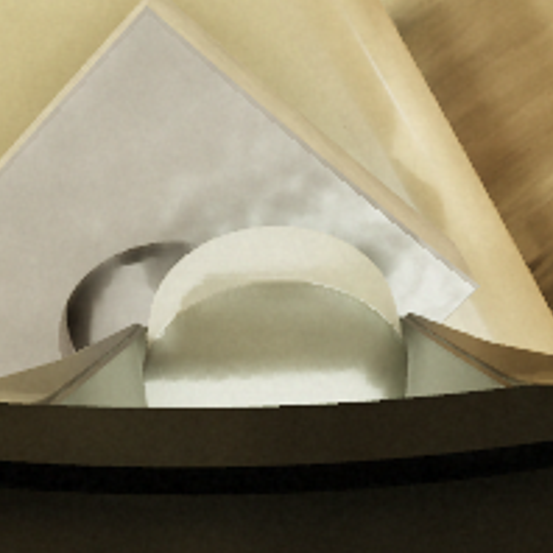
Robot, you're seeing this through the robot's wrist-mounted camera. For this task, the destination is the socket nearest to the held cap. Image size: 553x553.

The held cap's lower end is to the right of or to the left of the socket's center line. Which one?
right
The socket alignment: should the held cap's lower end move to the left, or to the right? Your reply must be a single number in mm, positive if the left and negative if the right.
+17.3
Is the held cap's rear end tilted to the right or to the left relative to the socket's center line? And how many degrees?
1.8° left
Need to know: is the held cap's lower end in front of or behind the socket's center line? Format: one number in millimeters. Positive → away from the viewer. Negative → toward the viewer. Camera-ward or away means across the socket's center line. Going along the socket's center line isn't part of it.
-8.9
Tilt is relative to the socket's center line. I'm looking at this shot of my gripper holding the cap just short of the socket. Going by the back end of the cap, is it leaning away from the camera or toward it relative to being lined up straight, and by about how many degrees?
Away from the camera, 5.3°
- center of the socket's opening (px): [179, 348]
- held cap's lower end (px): [273, 330]
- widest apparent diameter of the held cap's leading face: 247 px
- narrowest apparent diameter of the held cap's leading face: 194 px
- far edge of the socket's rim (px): [184, 442]
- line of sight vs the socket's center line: 32.2°
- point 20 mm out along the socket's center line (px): [176, 408]
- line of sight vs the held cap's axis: 36.3°
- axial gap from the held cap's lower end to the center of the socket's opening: 8.3 mm
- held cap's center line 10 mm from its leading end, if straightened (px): [277, 359]
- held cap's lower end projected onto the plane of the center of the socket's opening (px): [271, 307]
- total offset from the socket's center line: 19.5 mm
